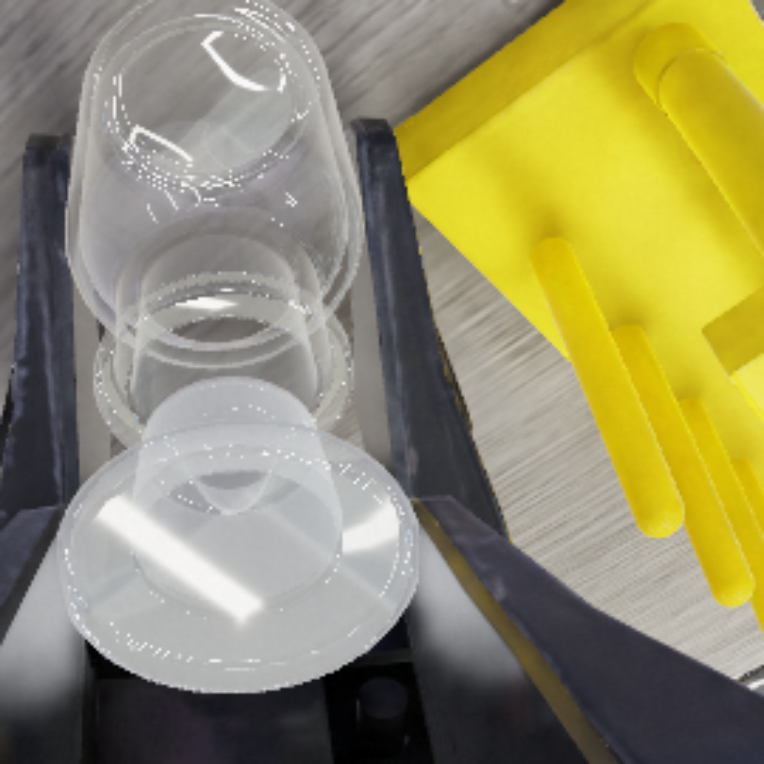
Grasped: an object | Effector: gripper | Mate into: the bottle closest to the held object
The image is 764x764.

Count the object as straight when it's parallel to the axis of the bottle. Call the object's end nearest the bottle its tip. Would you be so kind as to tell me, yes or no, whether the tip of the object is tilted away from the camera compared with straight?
Yes
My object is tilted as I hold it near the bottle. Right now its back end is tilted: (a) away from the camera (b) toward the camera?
b
